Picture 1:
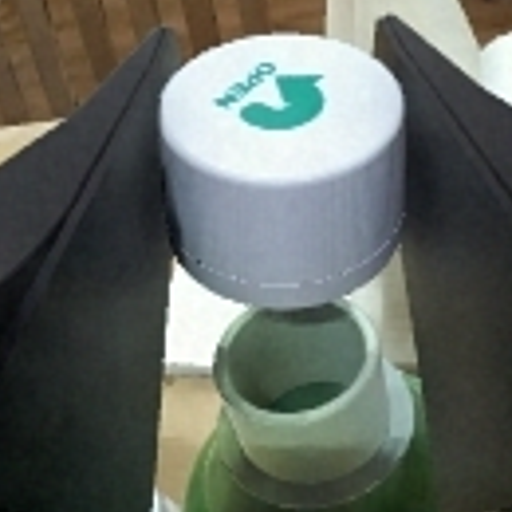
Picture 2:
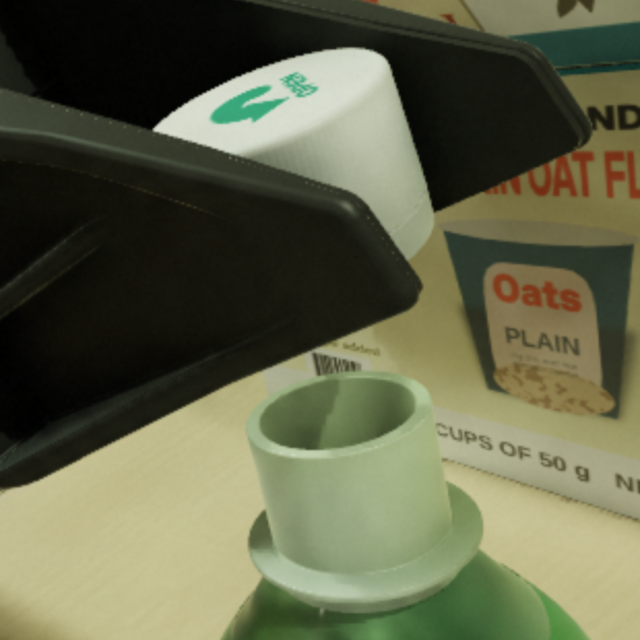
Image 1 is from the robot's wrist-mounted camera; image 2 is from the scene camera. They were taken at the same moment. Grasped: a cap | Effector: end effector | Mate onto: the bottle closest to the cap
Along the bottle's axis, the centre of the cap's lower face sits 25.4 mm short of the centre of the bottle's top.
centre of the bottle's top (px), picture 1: (294, 353)
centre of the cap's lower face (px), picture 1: (284, 221)
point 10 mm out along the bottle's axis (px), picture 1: (283, 314)
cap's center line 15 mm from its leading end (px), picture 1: (281, 134)
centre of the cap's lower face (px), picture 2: (304, 251)
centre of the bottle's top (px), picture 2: (335, 410)
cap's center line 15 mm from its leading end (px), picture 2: (270, 144)
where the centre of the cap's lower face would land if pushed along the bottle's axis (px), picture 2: (340, 424)
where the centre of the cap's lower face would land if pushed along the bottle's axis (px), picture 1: (313, 333)
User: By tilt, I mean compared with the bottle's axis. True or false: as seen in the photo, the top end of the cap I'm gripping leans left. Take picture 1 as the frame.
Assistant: False
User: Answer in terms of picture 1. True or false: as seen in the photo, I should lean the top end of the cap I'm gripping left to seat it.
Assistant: True
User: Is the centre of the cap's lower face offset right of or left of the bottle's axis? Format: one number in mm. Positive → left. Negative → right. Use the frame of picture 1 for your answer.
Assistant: -3.6
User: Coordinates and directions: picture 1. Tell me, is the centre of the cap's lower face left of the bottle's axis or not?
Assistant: no
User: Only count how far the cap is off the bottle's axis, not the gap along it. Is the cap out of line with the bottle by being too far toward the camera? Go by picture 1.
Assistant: No
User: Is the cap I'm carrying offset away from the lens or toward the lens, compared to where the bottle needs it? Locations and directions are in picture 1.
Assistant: It's offset away from the lens.
